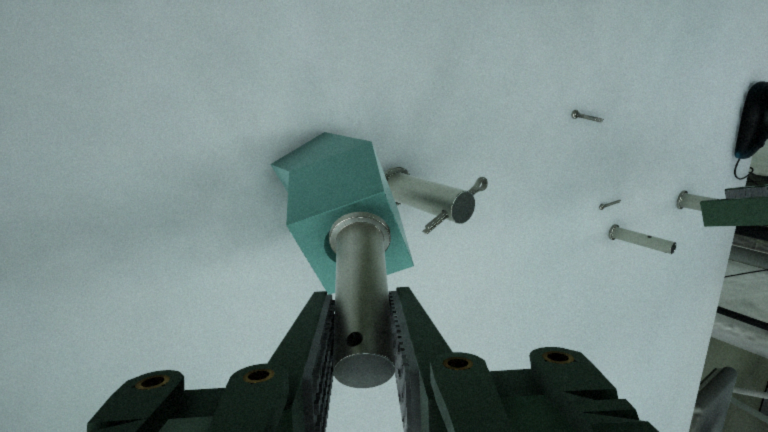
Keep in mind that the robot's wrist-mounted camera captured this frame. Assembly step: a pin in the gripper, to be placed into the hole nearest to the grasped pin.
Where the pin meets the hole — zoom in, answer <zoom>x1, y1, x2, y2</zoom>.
<zoom>170, 102, 500, 432</zoom>
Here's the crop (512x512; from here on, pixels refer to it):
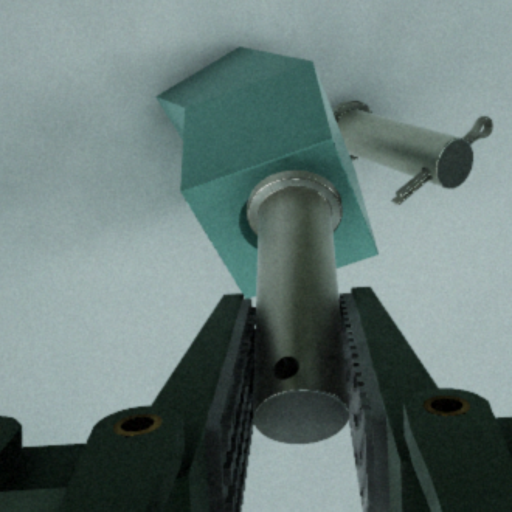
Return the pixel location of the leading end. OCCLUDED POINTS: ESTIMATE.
(294, 206)
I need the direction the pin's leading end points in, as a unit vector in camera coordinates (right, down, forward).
[-0.06, -0.61, 0.79]
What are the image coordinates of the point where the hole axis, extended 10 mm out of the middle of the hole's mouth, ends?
(290, 242)
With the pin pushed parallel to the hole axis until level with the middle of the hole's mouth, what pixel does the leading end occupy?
(291, 185)
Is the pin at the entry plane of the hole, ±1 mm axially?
no
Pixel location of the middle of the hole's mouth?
(287, 220)
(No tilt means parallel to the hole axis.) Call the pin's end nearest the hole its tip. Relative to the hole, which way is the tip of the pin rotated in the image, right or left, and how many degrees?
Right, 4 degrees
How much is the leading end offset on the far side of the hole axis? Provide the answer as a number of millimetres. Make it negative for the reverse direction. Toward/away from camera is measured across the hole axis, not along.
-12.4
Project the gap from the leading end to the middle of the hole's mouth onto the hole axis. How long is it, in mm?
9.5 mm
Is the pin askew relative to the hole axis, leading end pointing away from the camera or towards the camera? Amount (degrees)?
towards, 1°
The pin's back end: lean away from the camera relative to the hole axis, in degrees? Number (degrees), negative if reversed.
1
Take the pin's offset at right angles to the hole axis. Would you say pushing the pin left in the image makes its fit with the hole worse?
No
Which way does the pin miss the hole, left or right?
right
